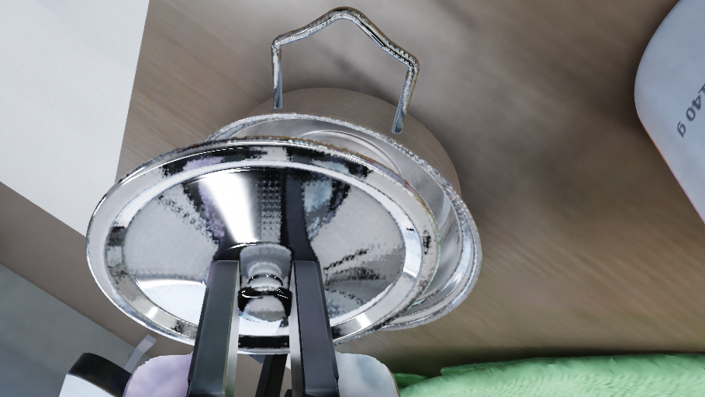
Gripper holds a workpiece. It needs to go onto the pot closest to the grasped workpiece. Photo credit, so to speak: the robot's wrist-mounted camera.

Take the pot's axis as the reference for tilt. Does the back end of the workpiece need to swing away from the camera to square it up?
Yes
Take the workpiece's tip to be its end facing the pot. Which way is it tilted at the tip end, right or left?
left
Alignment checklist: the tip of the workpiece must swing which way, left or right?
right
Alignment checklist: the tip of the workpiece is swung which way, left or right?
left
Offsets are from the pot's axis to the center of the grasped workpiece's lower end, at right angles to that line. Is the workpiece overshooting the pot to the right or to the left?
left
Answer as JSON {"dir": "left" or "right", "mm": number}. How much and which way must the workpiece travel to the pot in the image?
{"dir": "right", "mm": 10.6}
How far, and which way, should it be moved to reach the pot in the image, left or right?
10.6 mm right
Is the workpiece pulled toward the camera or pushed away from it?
pulled
